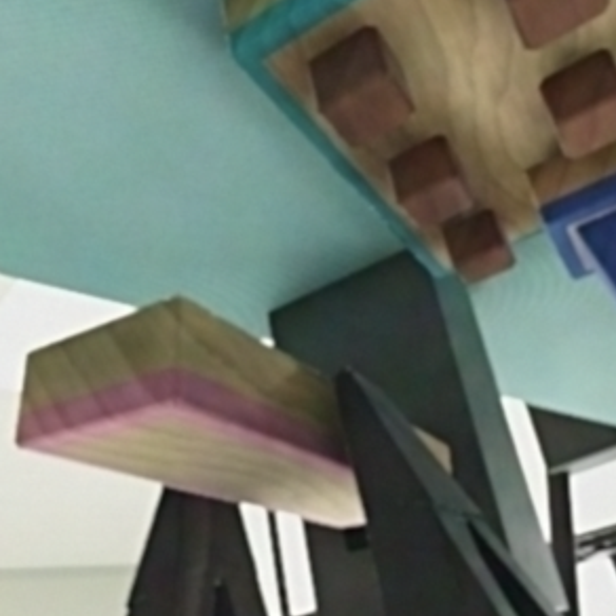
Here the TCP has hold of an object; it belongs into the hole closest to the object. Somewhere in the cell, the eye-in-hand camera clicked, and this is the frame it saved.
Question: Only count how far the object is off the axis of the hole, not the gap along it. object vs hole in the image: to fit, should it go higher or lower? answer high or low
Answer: low
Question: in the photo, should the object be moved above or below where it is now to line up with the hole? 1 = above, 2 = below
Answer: 2
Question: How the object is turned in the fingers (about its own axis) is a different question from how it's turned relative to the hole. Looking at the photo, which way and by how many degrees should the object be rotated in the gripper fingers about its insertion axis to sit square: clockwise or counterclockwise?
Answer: counterclockwise, 7°
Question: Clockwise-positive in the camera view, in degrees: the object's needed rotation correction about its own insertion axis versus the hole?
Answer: -7°
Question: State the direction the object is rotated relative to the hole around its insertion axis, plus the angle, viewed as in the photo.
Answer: clockwise, 7°
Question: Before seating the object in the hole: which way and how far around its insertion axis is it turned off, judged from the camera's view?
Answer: clockwise 7°
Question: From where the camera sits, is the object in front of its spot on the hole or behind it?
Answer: in front
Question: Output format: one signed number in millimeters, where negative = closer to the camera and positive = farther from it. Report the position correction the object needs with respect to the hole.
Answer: 3
